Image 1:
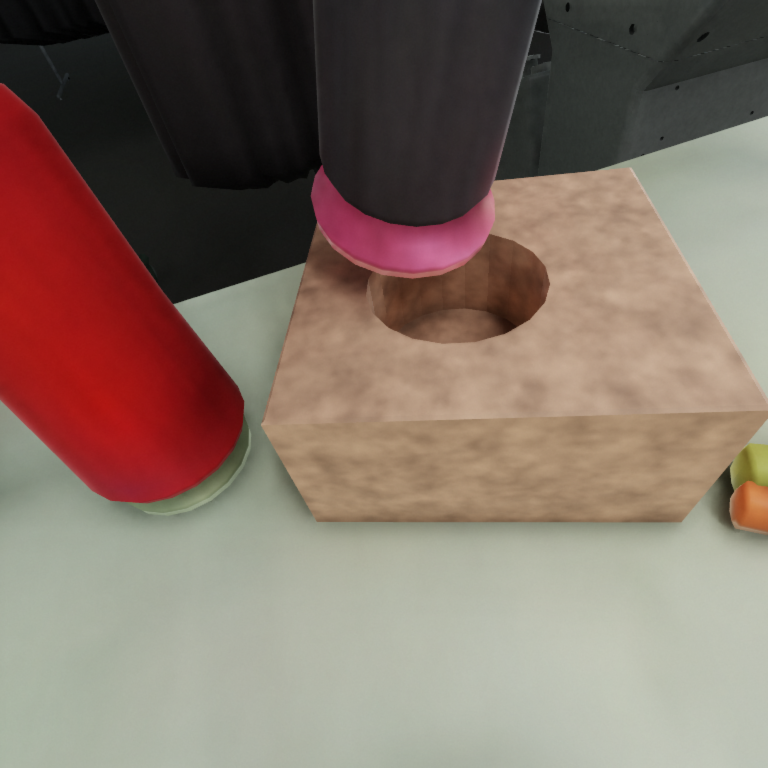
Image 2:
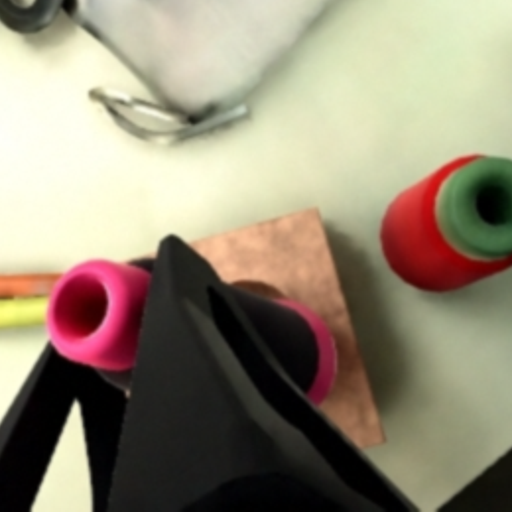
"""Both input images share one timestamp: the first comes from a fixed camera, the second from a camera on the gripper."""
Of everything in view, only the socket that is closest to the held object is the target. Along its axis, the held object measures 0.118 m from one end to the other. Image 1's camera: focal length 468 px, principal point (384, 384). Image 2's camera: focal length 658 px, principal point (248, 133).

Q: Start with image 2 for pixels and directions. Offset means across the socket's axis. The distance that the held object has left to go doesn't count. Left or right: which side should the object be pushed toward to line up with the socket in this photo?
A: left

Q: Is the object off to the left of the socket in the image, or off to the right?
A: It's off to the right.

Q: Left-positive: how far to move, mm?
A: 13 mm

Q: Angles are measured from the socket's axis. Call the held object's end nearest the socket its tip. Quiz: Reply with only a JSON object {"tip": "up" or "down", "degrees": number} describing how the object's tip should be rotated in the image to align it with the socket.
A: {"tip": "up", "degrees": 9}

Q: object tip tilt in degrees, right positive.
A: 16

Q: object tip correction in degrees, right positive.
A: -16

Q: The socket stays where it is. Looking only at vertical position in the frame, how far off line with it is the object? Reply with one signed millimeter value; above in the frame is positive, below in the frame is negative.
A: -7 mm

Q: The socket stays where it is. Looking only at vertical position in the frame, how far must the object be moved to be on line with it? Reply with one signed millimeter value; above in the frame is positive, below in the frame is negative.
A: +7 mm
